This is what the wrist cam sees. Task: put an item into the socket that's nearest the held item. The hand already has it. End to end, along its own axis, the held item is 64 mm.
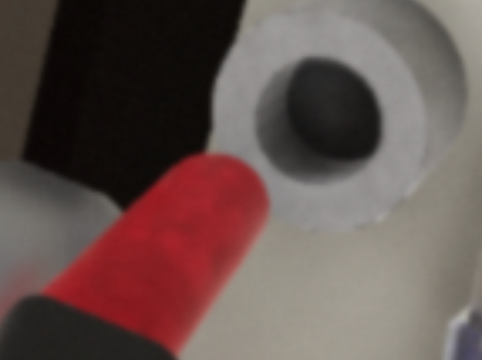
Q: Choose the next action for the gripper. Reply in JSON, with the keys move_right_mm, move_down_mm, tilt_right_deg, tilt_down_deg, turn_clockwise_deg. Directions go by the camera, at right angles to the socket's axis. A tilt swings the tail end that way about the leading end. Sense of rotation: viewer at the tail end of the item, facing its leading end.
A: {"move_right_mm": 1.0, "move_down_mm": -1.7, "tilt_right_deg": -5, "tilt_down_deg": -4, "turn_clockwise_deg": 0}
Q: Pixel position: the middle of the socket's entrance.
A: x=316, y=122
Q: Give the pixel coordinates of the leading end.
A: x=214, y=204
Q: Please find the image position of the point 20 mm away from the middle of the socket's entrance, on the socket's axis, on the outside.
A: x=260, y=163
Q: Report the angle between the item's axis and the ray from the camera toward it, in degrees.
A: 29°
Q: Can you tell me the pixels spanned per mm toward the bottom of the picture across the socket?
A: 7.3
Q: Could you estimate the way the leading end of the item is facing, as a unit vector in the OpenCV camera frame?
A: [0.25, -0.24, 0.94]
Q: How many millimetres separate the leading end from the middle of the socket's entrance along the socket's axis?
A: 31.8 mm
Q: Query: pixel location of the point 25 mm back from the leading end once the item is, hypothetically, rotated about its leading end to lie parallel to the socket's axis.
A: x=110, y=282
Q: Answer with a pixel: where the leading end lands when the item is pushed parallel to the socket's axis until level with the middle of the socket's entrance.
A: x=310, y=133
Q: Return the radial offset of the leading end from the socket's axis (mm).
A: 1.9 mm
